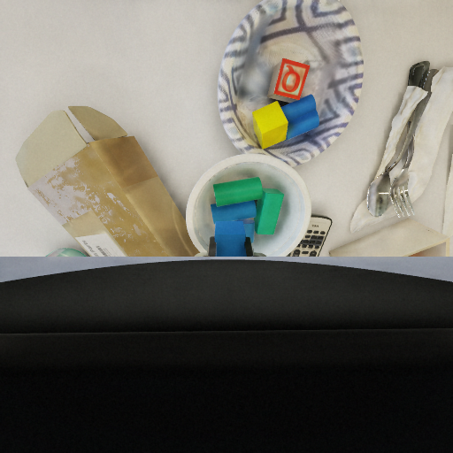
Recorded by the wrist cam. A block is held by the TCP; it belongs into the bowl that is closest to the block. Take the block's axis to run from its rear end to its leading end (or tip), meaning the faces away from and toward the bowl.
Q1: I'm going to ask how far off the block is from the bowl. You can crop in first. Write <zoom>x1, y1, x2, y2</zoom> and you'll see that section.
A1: <zoom>80, 120, 360, 400</zoom>
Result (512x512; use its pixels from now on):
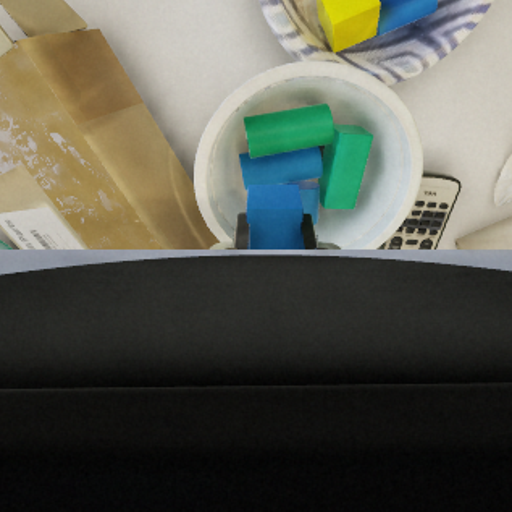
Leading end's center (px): x=272, y=226
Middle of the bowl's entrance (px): x=308, y=183
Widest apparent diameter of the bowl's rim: 207 px
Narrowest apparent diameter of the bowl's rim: 185 px
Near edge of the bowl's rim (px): x=290, y=78
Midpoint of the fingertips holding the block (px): x=274, y=226
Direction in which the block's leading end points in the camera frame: [-0.02, -0.46, 0.89]
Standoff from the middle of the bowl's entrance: 26.2 mm
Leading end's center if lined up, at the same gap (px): x=314, y=201
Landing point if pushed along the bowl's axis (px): x=270, y=206
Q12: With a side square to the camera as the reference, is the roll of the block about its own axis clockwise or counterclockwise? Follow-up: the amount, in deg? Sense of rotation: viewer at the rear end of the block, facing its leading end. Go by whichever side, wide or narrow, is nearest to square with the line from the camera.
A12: 3 deg clockwise
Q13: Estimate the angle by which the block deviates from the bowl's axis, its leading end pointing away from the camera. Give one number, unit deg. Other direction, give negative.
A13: 0
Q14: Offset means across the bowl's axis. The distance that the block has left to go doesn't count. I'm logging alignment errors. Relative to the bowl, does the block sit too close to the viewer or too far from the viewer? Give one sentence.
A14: It sits too far from the viewer.
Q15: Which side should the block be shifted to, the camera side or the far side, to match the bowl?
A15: The camera side, 12.3 mm.
